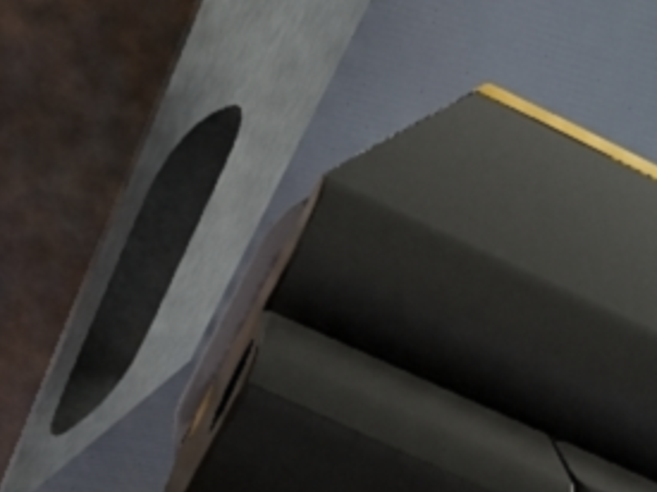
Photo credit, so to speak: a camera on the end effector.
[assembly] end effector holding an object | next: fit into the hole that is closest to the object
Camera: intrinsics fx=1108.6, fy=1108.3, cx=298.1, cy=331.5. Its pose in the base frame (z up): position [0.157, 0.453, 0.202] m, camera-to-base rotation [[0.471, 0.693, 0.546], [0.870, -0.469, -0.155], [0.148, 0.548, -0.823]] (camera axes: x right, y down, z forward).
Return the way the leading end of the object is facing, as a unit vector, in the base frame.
[-0.69, -0.45, -0.57]
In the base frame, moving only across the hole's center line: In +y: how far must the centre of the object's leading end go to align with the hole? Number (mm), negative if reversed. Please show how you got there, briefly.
Move down in the image ≈ 3.4 mm, along [0.28, -0.88, 0.39]
Move away from the camera ≈ -1.9 mm, along [0.66, -0.12, -0.74]
y: 3.4 × -0.88 + -1.9 × -0.12 = -2.8 mm
Answer: -2.8
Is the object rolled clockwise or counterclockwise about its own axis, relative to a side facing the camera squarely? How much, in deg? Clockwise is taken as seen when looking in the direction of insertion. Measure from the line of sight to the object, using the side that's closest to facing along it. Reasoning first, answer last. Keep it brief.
Across its leading end, its midline runs from [179, 412] to [290, 195]
Square to the camera, that would run from [142, 430] to [317, 193]
So it's rolled about 36° counterclockwise
Answer: 36° counterclockwise
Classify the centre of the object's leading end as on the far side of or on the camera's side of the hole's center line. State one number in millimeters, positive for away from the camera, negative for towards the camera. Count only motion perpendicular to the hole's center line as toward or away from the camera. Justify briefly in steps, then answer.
Leading end at [230, 311], hole at [143, 281]
Gap along the axis ≈ 11.9 mm
Pushed straight in, it lands at [160, 263]
Its miss has a component of 3.8 px away from the camera
Scale that way ≈ 2.04 px/mm
Offset = 3.8 / 2.04 = 1.9 mm
Answer: 1.9
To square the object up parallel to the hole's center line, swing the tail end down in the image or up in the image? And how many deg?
1° up
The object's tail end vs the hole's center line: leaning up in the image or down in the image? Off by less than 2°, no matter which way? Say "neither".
neither
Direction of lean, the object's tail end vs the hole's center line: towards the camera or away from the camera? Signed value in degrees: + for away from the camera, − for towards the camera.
-2
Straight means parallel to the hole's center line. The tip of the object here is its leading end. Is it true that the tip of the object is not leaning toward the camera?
Yes
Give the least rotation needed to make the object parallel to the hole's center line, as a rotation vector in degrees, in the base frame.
[-1, 2, 0]
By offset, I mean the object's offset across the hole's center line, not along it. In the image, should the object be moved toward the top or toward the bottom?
Bottom
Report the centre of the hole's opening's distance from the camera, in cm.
15.1 cm
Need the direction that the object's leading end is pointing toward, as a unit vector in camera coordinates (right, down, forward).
[-0.80, -0.58, 0.17]
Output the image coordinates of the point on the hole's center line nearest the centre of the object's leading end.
[213, 331]
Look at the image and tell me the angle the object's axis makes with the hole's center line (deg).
2
